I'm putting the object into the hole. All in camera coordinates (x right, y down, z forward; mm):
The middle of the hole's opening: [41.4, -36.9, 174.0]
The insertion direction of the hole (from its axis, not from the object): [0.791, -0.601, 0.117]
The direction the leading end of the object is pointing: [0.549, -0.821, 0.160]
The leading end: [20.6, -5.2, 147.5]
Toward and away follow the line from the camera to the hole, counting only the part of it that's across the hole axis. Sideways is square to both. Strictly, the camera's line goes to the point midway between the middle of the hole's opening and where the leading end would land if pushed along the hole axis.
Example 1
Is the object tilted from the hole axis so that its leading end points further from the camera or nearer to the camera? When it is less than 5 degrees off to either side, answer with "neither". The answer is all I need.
neither

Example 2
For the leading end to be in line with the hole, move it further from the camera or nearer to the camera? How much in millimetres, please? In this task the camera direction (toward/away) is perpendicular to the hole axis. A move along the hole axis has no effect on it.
Further, 22.0 mm

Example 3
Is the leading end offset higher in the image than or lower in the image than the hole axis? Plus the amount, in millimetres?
Lower, 13.0 mm

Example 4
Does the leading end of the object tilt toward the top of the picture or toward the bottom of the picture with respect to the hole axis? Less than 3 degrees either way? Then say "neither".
Up
